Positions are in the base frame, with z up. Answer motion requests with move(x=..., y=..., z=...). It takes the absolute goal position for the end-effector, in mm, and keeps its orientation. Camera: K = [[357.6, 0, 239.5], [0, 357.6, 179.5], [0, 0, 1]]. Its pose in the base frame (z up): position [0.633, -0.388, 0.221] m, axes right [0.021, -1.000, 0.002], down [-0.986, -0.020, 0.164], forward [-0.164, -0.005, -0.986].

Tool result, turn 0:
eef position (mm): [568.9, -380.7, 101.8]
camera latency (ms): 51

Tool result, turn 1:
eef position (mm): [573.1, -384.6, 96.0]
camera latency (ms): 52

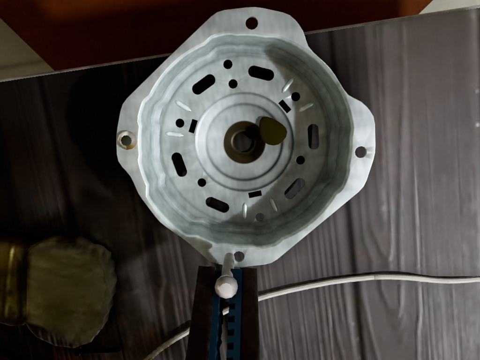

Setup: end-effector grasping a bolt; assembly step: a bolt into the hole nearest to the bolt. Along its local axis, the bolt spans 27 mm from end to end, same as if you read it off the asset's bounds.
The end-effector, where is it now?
[573.1, -384.6, 96.0]

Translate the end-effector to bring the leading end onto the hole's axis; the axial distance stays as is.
move(x=570.1, y=-388.4, z=96.0)

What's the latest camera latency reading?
52 ms
